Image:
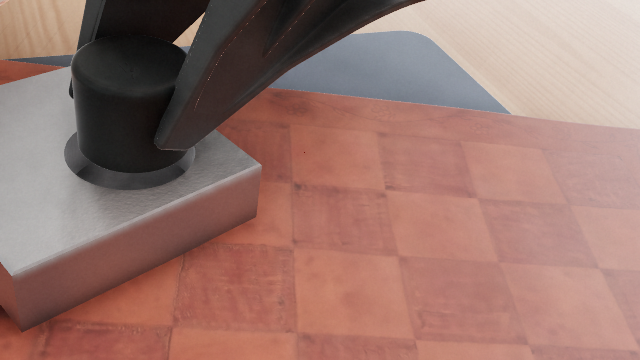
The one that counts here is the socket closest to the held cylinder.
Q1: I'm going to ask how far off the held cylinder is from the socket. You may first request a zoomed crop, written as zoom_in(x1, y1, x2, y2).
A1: zoom_in(0, 0, 260, 260)
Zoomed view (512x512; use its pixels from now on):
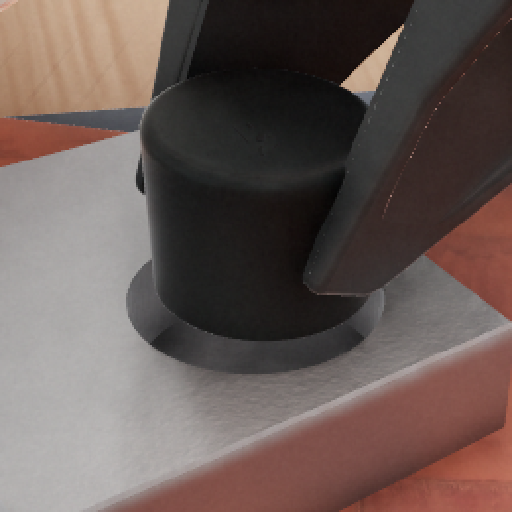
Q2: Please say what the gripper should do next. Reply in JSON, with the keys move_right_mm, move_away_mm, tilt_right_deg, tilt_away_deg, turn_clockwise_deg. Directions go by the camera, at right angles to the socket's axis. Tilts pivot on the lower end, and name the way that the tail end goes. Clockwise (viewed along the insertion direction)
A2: {"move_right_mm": -1.2, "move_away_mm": -1.5, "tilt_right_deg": 0, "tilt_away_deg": 0, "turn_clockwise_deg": 0}
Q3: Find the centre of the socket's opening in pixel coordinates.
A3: (258, 296)
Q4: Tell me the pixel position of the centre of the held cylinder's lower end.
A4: (266, 277)
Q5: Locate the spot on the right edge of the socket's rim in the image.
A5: (384, 294)
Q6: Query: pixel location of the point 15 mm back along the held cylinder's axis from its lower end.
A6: (264, 181)
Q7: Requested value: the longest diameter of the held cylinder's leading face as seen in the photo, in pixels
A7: 222
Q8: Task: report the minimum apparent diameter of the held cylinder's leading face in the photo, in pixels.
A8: 124
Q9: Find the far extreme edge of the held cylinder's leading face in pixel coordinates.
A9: (264, 218)
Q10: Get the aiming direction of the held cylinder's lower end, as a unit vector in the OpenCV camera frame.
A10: [-0.14, 0.78, 0.61]
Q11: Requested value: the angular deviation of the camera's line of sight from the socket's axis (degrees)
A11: 54
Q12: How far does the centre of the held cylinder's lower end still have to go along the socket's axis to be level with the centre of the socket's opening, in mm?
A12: 2.0 mm
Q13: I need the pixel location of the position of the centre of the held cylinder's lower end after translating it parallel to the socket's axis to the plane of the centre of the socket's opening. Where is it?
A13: (266, 289)
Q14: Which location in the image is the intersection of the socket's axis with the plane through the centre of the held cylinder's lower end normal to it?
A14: (257, 283)
